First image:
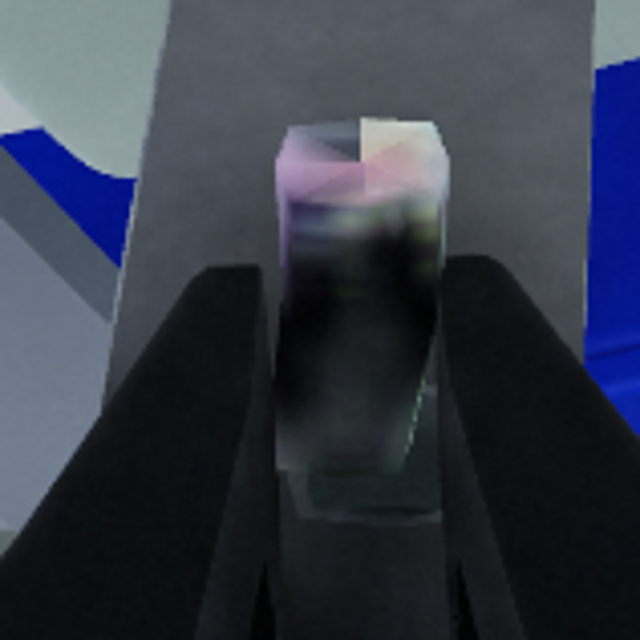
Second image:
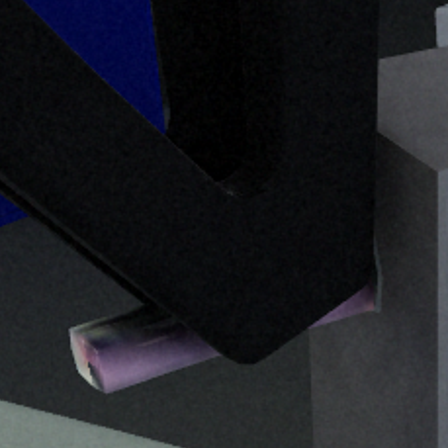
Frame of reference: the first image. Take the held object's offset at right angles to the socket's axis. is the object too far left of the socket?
yes

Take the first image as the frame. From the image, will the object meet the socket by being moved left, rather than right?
No

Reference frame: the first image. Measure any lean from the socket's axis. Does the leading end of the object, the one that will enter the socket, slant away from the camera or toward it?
toward
